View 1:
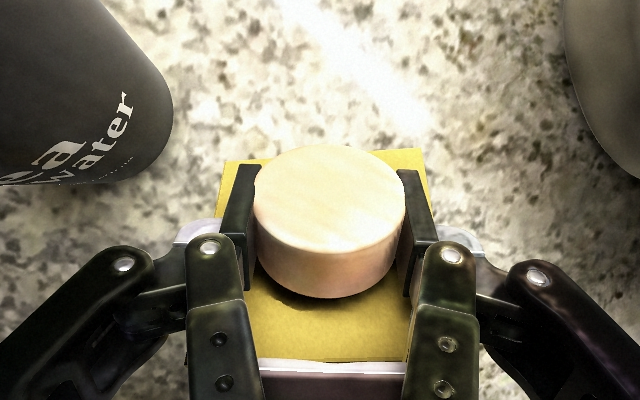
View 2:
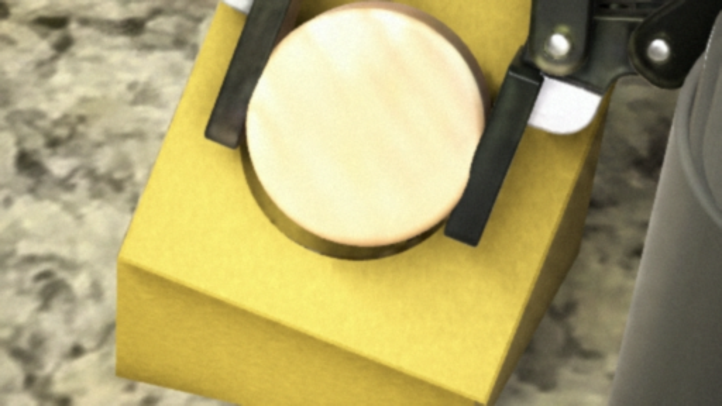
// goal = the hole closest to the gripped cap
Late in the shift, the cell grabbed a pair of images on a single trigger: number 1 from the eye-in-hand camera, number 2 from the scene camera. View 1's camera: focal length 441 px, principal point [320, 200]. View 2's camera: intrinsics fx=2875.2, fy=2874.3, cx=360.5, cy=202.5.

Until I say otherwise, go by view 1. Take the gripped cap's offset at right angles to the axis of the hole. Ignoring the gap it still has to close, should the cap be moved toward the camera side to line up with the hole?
No

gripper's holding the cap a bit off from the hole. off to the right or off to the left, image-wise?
to the left

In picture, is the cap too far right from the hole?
No

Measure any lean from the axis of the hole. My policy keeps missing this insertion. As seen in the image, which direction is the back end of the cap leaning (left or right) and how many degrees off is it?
Right, 10 degrees

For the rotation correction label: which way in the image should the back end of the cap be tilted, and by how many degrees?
Left, 10°

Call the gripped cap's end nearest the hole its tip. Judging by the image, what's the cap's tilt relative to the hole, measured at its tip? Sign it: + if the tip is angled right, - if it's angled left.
-10°

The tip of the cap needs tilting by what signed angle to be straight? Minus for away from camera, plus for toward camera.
-7°

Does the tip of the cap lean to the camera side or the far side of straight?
It leans to the camera side, by 7°.

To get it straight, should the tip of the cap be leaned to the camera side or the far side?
Lean it 7° to the far side.
